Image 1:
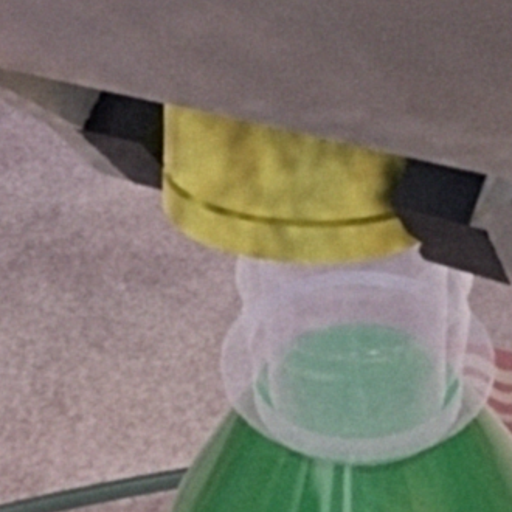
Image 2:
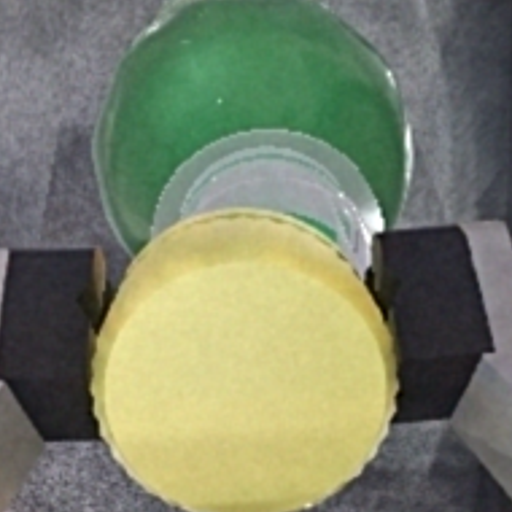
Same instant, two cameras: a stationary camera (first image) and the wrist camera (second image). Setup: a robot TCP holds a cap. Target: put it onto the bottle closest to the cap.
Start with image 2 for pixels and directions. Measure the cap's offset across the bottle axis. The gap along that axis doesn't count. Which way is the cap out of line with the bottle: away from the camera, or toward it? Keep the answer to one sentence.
It is out of line away from the camera.
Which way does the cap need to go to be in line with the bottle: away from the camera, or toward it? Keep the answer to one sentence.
It needs to go toward the camera.
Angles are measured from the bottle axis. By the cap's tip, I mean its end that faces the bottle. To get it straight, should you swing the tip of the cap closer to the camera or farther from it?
closer
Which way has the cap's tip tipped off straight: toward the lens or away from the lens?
Away from the lens, by 9.9°.
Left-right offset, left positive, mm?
4.6 mm
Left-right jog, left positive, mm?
-4.6 mm
